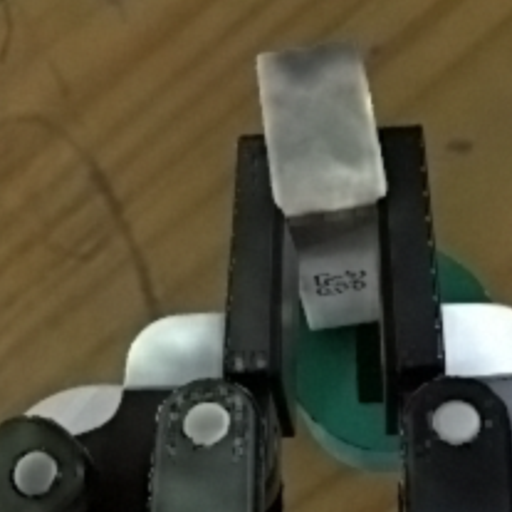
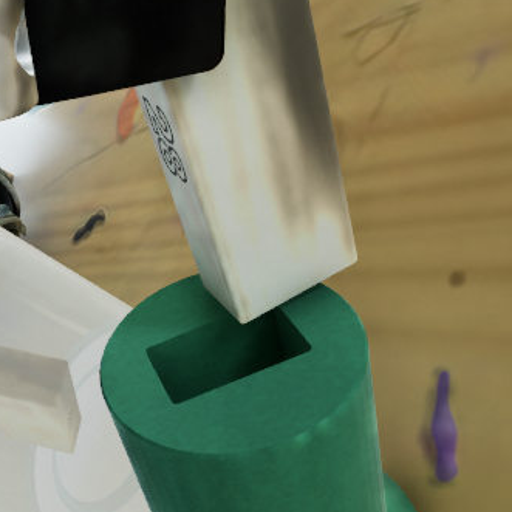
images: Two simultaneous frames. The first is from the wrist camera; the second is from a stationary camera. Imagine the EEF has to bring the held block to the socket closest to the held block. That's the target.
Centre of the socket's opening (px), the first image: (393, 342)
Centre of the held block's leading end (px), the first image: (336, 271)
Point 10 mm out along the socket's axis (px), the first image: (394, 331)
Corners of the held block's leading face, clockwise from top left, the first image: (295, 223), (361, 212), (379, 320), (310, 331)
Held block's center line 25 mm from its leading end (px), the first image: (332, 236)
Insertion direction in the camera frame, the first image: [0.08, 0.50, 0.86]
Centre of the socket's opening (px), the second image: (224, 349)
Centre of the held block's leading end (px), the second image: (278, 275)
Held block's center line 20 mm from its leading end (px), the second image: (255, 191)
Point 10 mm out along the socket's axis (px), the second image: (213, 308)
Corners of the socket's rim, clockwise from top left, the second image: (143, 349), (271, 297), (314, 349), (173, 405)
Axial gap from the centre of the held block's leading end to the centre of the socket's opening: 1.3 mm
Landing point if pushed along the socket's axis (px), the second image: (279, 280)
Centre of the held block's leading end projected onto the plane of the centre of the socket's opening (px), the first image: (336, 273)
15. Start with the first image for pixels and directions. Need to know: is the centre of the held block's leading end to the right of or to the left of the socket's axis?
Left
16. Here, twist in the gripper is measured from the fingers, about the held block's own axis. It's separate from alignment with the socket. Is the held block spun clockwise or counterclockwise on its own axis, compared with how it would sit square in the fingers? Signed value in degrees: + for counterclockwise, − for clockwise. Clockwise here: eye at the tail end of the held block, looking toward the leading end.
7
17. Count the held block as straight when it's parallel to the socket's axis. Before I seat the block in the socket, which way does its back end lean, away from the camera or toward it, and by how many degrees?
Toward the camera, by 3 degrees.
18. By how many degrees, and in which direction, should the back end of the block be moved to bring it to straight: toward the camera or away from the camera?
3°, away from the camera
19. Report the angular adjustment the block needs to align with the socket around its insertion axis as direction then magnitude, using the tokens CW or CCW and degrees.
CW 7
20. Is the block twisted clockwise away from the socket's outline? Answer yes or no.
No
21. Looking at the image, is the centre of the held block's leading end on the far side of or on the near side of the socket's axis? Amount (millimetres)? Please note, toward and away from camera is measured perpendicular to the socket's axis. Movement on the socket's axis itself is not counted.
15.5 mm to the far side
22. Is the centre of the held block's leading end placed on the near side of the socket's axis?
No
